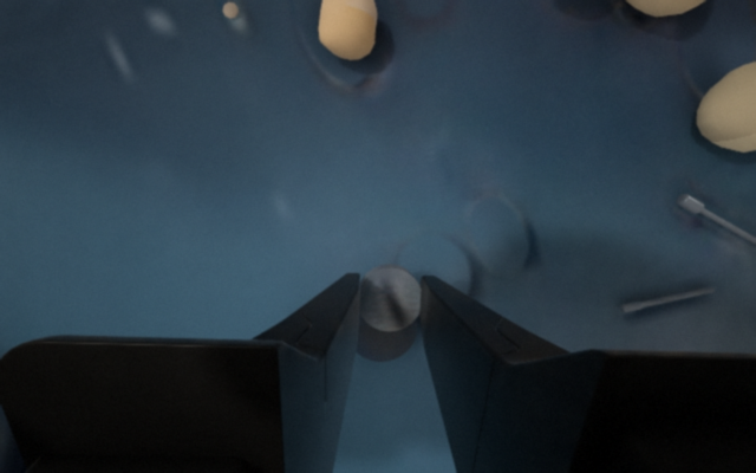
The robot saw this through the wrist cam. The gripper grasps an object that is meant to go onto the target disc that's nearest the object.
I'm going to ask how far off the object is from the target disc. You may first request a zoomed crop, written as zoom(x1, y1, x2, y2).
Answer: zoom(210, 120, 510, 420)
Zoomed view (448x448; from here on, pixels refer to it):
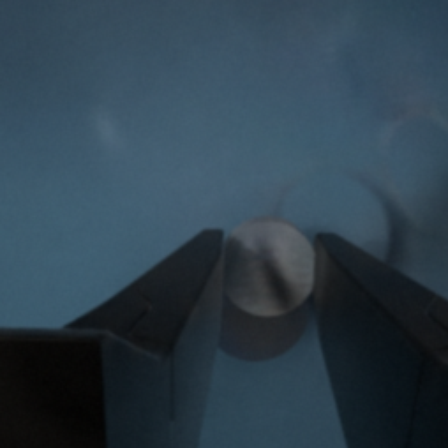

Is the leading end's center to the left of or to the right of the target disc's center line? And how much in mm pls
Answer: 4.3 mm right

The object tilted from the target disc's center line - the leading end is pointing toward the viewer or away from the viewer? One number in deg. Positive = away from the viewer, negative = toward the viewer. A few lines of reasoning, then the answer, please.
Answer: If it were straight, the object would be seen about 15° from end-on
It's seen about 17° from end-on
Its rear end leans 17 - 15 = 2° away from the viewer, so its leading end points toward the viewer
Answer: -2

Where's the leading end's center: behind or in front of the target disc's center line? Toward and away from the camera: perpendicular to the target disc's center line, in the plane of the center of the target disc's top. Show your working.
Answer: Leading end at (266, 261), target disc at (255, 309)
Gap along the axis ≈ 30.2 mm
Pushed straight on, it lands at (260, 233)
Its miss has a component of 74.2 px toward the viewer
Scale that way ≈ 3.59 px/mm
Offset = 74.2 / 3.59 = 20.7 mm
Answer: in front
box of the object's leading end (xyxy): [219, 215, 312, 305]
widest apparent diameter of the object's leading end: 93 px
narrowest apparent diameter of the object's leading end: 90 px
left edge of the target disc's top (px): (201, 317)
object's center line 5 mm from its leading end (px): (268, 268)
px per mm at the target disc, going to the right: 3.6
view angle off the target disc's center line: 19°
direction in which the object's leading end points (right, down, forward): [-0.04, -0.12, 0.99]
